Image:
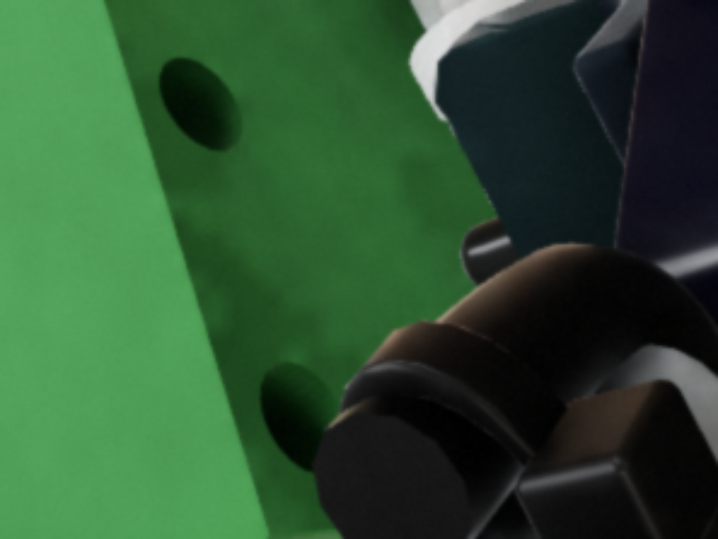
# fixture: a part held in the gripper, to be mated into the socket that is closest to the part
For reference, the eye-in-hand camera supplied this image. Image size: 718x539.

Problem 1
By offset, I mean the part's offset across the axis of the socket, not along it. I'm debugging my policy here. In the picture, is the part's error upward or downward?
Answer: Upward

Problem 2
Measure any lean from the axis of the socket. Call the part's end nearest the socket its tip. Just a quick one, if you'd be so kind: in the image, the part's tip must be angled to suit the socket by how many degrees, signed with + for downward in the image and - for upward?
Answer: +13°

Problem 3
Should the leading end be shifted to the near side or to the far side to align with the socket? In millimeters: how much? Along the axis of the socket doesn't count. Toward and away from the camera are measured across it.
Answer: 3 mm to the near side

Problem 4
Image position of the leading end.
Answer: [470, 262]

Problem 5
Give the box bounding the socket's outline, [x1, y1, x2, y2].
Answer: [260, 362, 347, 474]

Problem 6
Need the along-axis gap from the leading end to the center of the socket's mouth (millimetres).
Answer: 27

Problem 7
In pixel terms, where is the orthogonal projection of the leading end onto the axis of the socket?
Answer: [478, 301]

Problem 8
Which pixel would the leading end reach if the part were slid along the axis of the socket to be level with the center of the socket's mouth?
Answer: [299, 378]

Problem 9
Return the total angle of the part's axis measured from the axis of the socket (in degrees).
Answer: 13
